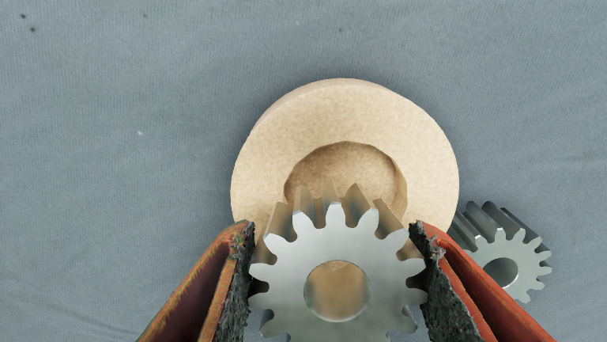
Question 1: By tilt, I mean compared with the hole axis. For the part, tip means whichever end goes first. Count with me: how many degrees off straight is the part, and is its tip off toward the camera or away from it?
9.9 degrees, away from the camera.
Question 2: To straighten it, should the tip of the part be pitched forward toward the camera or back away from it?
The tip should be pitched forward toward the camera.
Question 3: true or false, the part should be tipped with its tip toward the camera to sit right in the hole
true
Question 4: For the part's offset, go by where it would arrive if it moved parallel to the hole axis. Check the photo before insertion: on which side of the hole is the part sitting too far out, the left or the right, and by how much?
The left, 8 mm
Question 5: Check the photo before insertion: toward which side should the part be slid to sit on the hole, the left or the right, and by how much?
The right, 8 mm
